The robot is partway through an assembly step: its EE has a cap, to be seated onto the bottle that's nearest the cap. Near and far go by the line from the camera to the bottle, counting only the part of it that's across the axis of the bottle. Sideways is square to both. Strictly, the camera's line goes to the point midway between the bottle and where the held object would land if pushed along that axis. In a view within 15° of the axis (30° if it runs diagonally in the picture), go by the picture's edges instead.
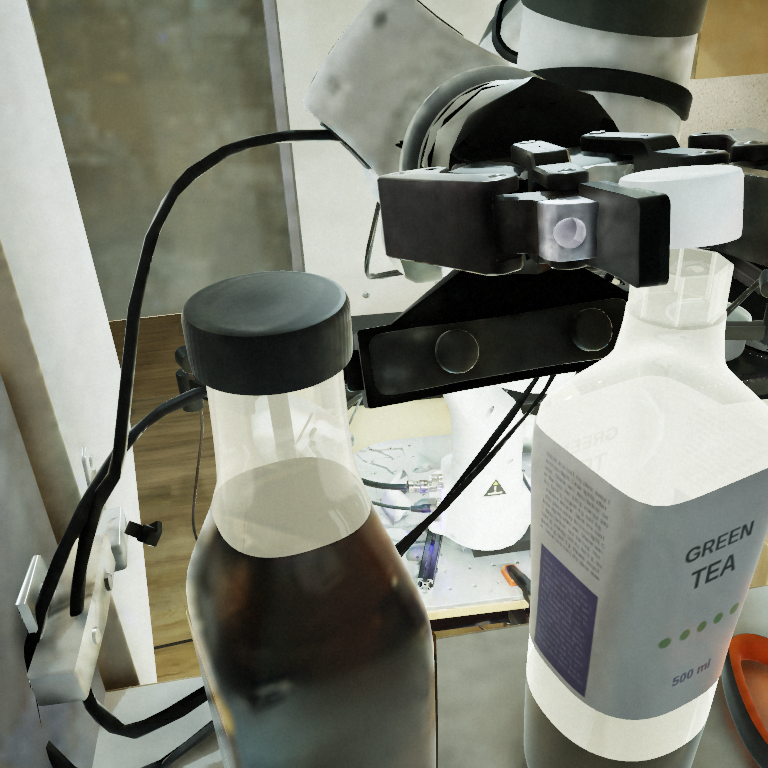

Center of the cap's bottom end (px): (678, 237)
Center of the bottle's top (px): (682, 261)
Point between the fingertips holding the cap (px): (724, 236)
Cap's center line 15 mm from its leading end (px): (679, 179)
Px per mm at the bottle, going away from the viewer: 1.3
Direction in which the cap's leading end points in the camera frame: [0.12, 0.94, 0.32]
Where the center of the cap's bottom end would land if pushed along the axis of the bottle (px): (676, 258)
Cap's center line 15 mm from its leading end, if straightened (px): (686, 181)

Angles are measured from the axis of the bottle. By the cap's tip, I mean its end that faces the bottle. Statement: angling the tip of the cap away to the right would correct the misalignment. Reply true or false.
false

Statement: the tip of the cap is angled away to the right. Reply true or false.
true

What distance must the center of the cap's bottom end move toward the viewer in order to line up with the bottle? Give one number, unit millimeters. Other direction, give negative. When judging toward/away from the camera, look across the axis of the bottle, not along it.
+2.2

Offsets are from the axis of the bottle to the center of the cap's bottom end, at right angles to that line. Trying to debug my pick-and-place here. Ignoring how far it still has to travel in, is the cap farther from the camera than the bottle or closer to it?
Farther

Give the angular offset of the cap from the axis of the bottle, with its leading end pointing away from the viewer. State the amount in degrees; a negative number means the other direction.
-8

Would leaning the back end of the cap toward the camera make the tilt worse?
No
